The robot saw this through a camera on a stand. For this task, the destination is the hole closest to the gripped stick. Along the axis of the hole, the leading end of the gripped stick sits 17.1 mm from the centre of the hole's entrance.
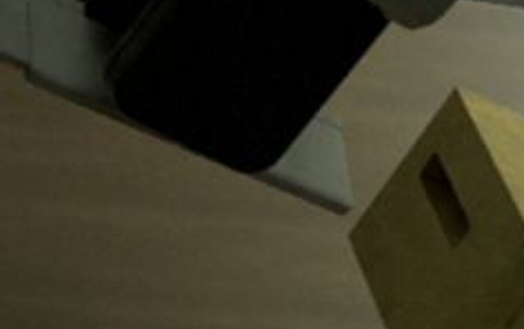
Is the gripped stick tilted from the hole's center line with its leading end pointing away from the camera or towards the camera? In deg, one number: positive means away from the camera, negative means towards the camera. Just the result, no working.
+1

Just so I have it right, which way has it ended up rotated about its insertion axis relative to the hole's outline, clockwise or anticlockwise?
Clockwise

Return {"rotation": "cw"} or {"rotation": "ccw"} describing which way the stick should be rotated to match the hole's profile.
{"rotation": "ccw"}

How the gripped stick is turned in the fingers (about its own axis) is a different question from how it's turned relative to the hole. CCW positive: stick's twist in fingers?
-15°

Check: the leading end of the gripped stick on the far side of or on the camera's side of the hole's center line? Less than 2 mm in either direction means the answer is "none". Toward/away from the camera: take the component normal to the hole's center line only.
camera's side

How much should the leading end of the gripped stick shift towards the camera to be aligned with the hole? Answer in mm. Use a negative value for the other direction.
-4

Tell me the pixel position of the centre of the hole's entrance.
[444, 200]

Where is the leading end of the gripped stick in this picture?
[343, 168]

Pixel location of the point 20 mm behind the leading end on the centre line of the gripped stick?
[205, 108]

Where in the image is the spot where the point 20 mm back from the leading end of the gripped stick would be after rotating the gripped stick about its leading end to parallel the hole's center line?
[203, 108]

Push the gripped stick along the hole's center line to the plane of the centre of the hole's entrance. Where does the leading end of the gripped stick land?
[455, 216]

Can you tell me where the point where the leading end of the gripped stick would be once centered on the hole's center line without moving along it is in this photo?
[334, 152]

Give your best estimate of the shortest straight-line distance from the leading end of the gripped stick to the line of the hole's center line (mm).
4
